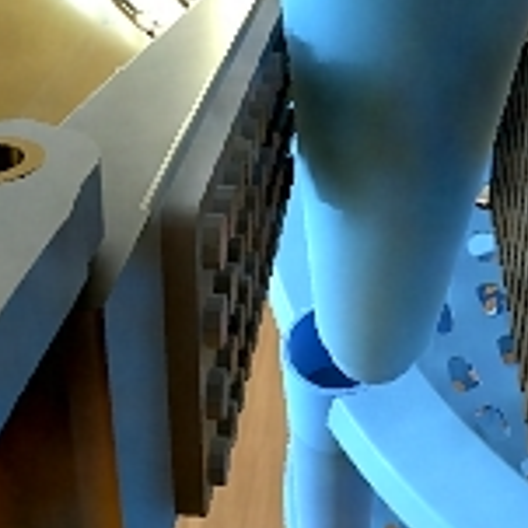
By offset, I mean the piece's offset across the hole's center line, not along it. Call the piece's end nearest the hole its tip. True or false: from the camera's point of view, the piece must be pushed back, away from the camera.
True
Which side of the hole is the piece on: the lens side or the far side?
the lens side
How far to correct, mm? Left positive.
7.3 mm
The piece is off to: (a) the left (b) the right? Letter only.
b
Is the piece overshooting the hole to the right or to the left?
right
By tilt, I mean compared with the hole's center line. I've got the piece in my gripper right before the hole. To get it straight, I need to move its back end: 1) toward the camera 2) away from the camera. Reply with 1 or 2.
2
